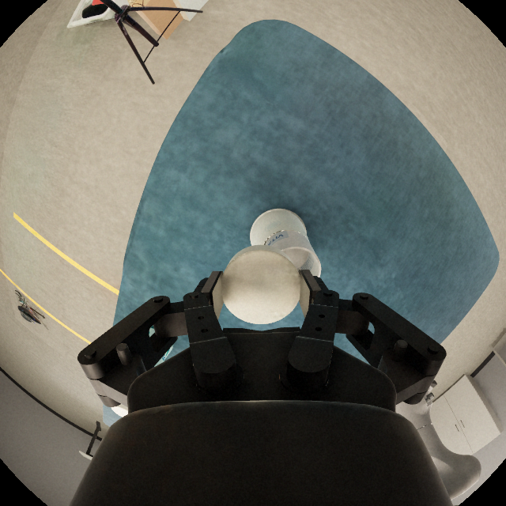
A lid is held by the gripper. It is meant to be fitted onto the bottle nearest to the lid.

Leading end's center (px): (260, 279)
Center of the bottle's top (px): (294, 272)
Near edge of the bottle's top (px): (290, 247)
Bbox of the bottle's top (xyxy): [265, 246, 321, 295]
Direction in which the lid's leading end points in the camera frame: [0.03, -0.27, 0.96]
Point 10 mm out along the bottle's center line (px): (295, 278)
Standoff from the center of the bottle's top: 24.6 mm
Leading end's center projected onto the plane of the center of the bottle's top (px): (260, 264)

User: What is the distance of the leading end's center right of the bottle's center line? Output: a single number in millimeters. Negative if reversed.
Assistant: -26.9

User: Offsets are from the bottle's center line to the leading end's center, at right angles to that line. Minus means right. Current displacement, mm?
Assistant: 26.9 mm

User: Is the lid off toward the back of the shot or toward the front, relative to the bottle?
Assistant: Toward the front

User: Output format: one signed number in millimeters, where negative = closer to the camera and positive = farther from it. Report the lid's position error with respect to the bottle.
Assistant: -14.2

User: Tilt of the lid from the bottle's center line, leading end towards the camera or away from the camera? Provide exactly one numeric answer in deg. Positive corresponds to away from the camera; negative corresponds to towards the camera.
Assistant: 8.9

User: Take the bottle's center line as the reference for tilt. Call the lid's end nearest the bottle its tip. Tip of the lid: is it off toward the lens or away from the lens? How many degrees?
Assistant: Away from the lens, 8.9°
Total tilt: 8.9 degrees
